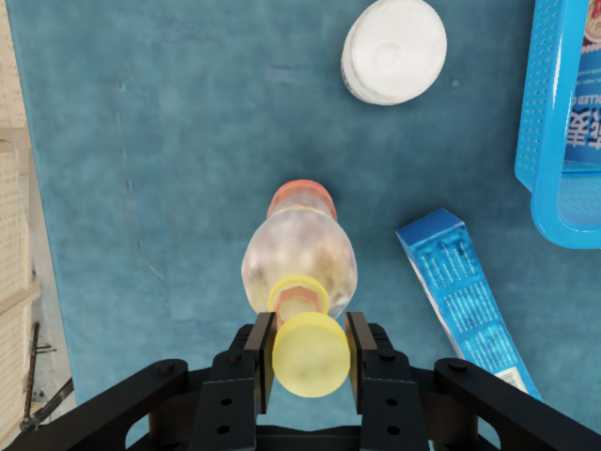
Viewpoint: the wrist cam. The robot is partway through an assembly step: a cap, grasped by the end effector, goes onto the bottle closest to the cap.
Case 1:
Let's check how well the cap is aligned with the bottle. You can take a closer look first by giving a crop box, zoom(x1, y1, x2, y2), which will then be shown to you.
zoom(210, 260, 370, 420)
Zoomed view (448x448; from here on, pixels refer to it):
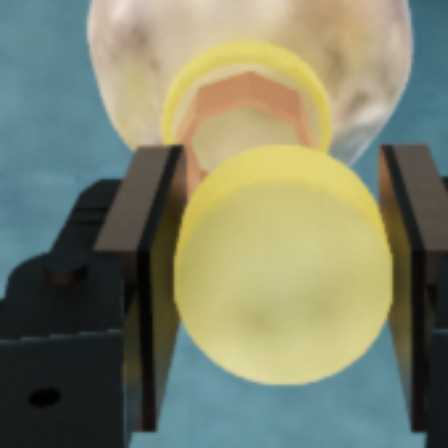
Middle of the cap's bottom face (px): (281,238)
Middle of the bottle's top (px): (245,163)
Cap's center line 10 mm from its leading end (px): (283,272)
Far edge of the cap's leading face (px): (280,333)
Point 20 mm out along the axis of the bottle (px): (242,234)
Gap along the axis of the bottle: 22 mm
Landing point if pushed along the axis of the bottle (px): (280,159)
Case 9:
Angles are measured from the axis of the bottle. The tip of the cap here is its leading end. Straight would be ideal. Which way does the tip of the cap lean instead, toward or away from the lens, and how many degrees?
Away from the lens, 8°
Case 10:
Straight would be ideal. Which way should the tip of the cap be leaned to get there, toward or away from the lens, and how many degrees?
Toward the lens, 8°
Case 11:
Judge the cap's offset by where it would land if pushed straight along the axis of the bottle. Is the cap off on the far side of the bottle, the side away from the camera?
No
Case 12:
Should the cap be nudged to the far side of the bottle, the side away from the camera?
Yes
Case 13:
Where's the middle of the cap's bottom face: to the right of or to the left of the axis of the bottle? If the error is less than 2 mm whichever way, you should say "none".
Right
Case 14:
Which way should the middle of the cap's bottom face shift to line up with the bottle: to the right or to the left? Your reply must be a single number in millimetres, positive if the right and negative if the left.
-6
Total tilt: 8°
